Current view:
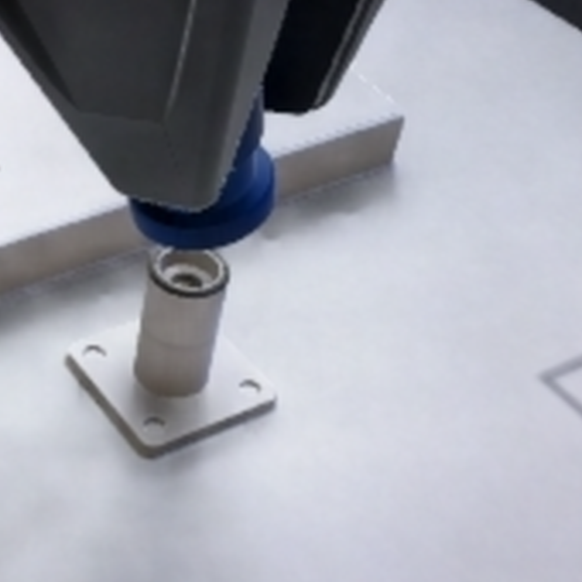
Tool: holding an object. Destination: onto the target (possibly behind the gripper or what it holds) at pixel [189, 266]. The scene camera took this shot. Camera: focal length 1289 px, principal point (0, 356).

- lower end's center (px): (202, 200)
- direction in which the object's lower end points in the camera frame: [0.22, 0.61, 0.76]
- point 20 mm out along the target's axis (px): (218, 99)
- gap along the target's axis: 10 mm
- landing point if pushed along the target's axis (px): (188, 280)
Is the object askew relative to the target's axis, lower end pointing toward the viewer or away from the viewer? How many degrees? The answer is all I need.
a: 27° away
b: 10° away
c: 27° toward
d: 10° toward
b
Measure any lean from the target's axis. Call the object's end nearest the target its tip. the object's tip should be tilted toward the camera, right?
yes
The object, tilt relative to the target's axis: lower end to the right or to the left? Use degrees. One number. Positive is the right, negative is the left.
13
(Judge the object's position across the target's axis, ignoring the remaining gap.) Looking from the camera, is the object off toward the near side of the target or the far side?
Near side
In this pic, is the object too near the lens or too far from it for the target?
Too near
